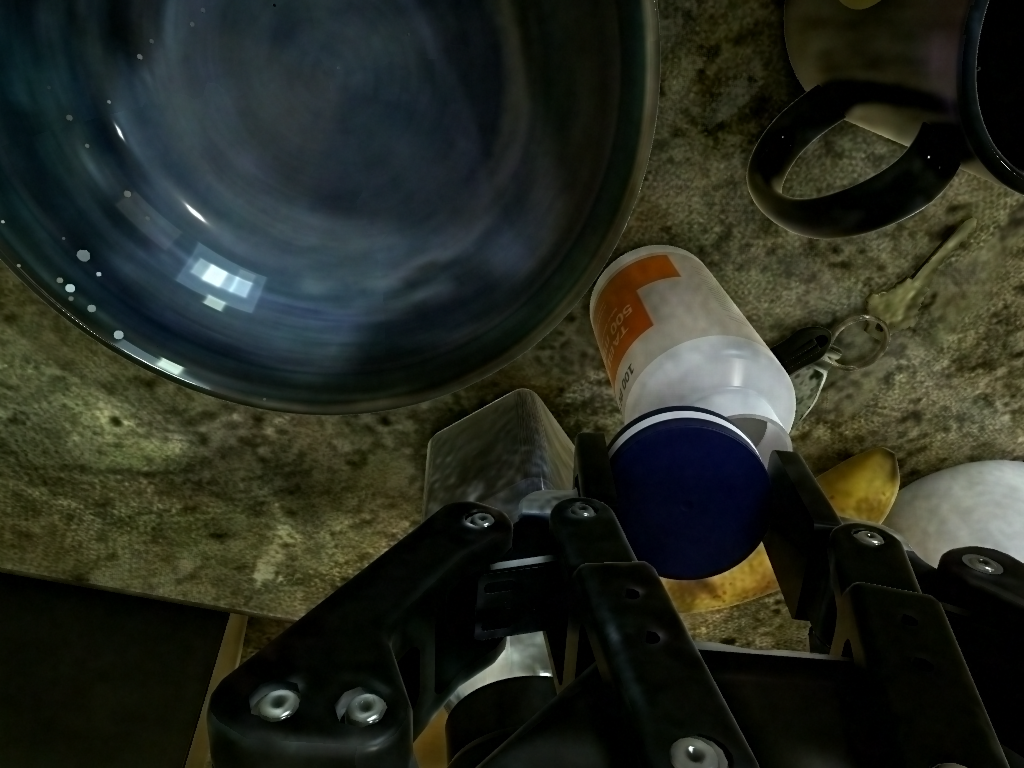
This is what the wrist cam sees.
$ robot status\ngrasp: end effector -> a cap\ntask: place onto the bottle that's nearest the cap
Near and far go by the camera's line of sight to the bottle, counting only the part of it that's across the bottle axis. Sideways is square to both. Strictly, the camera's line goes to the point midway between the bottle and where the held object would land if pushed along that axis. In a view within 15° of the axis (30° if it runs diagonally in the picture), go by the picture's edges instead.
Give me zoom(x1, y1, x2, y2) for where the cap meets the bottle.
zoom(360, 260, 850, 750)
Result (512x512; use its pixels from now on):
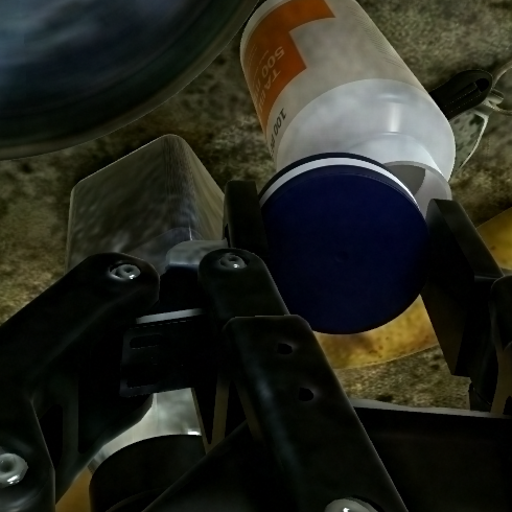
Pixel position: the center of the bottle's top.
(391, 210)
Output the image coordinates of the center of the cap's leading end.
(333, 232)
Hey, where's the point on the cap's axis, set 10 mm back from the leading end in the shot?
(339, 250)
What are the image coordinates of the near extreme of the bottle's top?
(372, 166)
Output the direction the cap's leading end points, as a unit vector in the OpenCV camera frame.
[0.10, -0.27, 0.96]
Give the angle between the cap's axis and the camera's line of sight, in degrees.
25 degrees
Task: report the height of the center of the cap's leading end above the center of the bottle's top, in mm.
15.7 mm
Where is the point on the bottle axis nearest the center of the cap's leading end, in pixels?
(412, 250)
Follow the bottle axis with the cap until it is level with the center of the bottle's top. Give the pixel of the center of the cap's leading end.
(317, 192)
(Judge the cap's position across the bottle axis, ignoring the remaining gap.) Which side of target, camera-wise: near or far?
Near.
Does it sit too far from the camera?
No.
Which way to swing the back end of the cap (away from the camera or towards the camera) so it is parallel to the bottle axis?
away
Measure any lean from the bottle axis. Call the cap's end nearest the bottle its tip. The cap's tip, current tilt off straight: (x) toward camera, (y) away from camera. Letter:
y
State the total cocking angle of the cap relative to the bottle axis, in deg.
18 degrees
